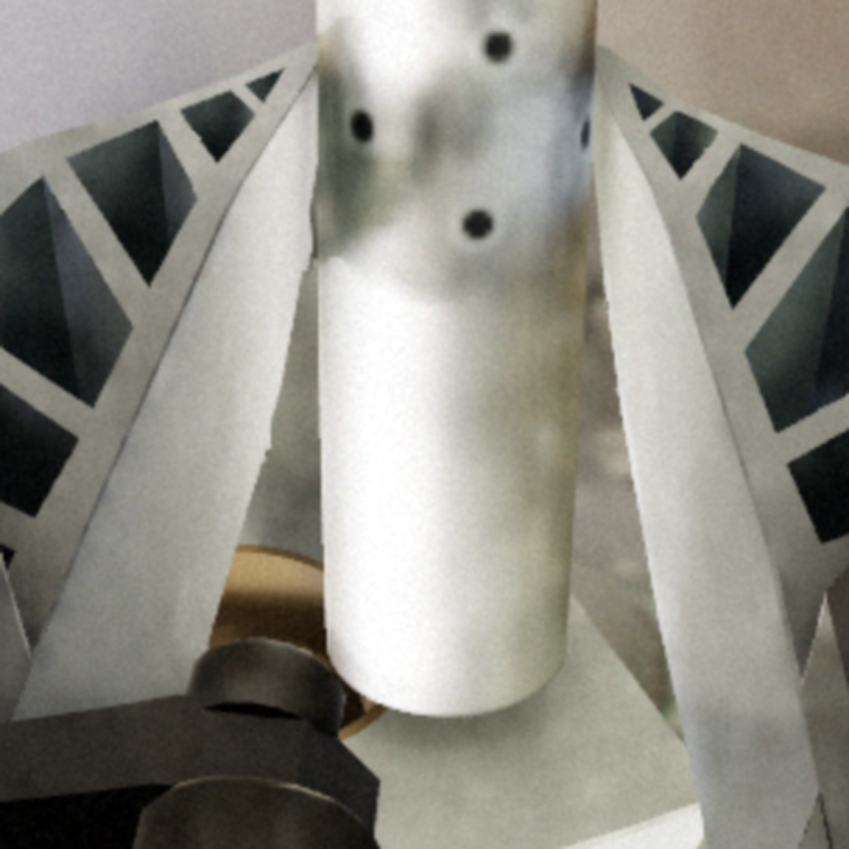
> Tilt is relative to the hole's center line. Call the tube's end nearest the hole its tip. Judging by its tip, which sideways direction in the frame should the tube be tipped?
Left

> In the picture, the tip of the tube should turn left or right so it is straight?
left

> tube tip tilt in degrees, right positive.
13

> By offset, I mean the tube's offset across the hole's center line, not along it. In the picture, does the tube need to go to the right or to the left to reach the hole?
It needs to go to the left.

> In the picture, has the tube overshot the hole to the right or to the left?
It has overshot to the right.

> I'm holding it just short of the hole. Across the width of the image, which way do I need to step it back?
To the left.

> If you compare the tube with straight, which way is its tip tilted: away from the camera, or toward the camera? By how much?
Toward the camera, 9 degrees
